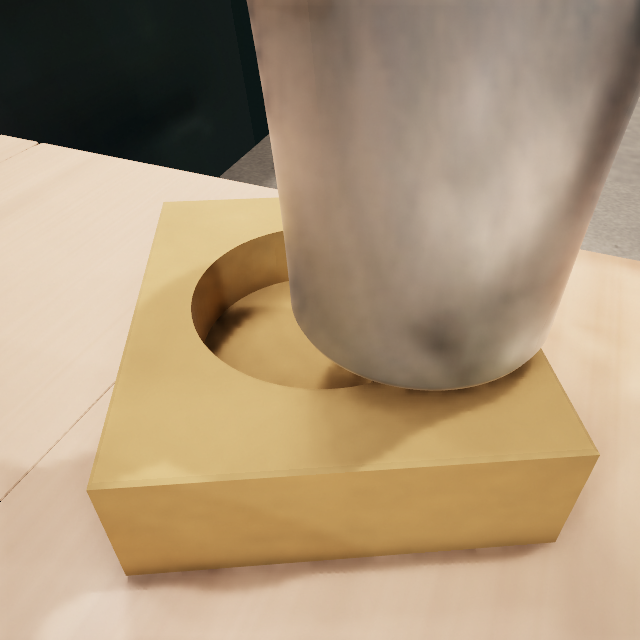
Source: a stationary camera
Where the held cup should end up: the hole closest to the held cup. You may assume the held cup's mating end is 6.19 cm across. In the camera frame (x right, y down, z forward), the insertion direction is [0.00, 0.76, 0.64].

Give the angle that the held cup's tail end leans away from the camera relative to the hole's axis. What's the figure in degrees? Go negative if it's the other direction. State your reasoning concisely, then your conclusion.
If it were straight, the held cup would be seen about 52° from end-on
It's seen about 52° from end-on
Its tail end leans 52 - 52 = 0°
=> 0
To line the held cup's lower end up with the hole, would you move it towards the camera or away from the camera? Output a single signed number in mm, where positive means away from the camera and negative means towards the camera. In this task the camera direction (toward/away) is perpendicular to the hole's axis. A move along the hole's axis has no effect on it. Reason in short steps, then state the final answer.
Bottom at (417, 302), hole at (320, 294)
Gap along the axis ≈ 4.5 mm
Pushed straight in, it lands at (415, 317)
Its miss has a component of 17.1 px towards the camera
Scale that way ≈ 2.48 px/mm
Offset = 17.1 / 2.48 = 6.9 mm
=> 6.9
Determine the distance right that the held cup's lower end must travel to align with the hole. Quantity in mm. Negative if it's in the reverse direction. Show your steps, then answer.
Bottom at (417, 302), hole at (320, 294)
Gap along the axis ≈ 4.5 mm
Pushed straight in, it lands at (415, 317)
Its miss has a component of 95.9 px right
Scale that way ≈ 3.99 px/mm
Offset = 95.9 / 3.99 = 24.0 mm
=> -24.0
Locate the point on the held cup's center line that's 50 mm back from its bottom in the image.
(441, 88)
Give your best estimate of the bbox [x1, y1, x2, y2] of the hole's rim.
[191, 227, 450, 388]
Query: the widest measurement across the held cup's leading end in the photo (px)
252 px
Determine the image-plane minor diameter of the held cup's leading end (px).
155 px
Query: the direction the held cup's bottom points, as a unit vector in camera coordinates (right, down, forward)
[0.02, 0.77, 0.64]
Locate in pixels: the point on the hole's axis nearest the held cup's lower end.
(320, 279)
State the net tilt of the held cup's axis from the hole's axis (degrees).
1°
